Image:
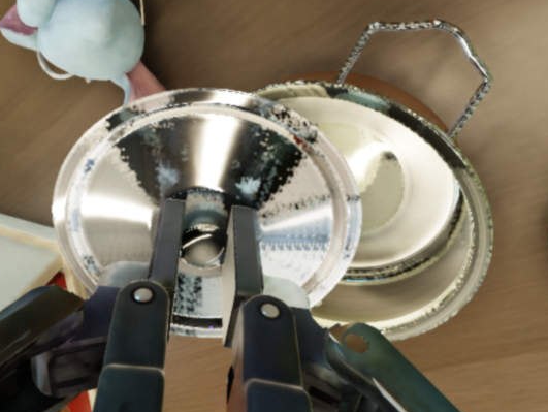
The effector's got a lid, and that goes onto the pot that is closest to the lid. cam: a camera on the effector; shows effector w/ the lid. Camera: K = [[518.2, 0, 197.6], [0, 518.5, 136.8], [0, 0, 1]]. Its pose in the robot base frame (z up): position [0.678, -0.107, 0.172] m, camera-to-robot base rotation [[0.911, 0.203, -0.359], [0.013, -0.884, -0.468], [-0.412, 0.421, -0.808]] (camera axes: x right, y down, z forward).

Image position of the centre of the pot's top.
[318, 226]
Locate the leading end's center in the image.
[205, 226]
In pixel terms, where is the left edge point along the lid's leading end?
[60, 177]
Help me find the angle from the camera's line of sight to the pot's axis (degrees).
37°
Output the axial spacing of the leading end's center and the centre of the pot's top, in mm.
16.9 mm
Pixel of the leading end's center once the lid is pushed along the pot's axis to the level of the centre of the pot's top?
[224, 199]
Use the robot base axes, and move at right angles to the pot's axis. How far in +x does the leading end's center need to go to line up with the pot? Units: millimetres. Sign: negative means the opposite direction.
+33.0
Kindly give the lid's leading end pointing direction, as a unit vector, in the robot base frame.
[-0.37, 0.01, -0.93]
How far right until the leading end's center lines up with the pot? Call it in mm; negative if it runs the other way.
+31.5
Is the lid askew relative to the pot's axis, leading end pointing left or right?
left
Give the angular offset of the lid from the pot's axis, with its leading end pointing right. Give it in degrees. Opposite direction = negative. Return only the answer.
-21
